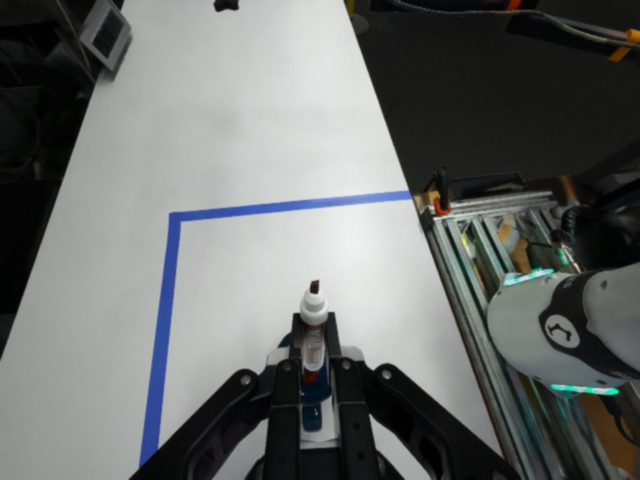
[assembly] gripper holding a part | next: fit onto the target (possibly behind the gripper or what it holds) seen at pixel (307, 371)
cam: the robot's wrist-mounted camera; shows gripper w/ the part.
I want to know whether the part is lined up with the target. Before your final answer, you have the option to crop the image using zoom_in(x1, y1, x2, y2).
zoom_in(270, 310, 370, 410)
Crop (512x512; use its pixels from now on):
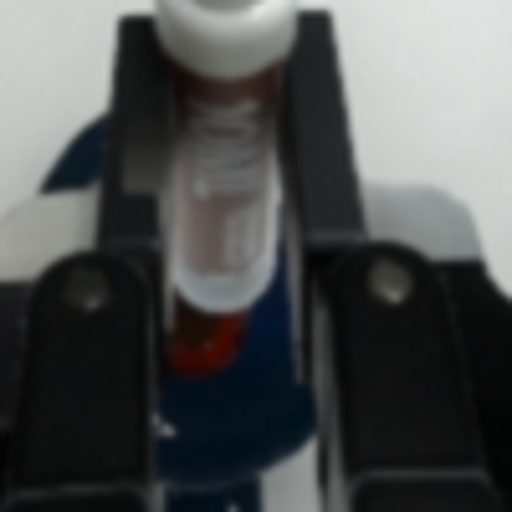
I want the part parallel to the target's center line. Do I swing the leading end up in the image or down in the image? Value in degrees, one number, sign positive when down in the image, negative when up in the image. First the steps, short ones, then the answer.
Leading end at (222, 256)
50 mm back along its center line: (224, 124)
If it were straight, that would be at (223, 272)
The difference has a component of 147.3 px up in the image
At about 8.06 px/mm, that's 147.3 / 8.06 = 18.3 mm
Its rear end leans asin(18.3 / 50) = 21° that way, so its leading end points down in the image
=> -21
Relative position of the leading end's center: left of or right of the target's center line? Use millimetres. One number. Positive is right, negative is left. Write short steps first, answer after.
Leading end at (222, 256), target at (192, 317)
Gap along the axis ≈ 4.0 mm
Pushed straight on, it lands at (221, 255)
Its miss has a component of 28.8 px right
Scale that way ≈ 5.9 px/mm
Offset = 28.8 / 5.9 = 4.9 mm
=> +4.9
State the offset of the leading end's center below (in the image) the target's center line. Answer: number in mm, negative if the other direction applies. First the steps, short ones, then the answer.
Leading end at (222, 256), target at (192, 317)
Gap along the axis ≈ 4.0 mm
Pushed straight on, it lands at (221, 255)
Its miss has a component of 61.7 px up in the image
Scale that way ≈ 6.63 px/mm
Offset = 61.7 / 6.63 = 9.3 mm
=> -9.3
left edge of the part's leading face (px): (169, 256)
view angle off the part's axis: 19 degrees
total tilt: 21 degrees
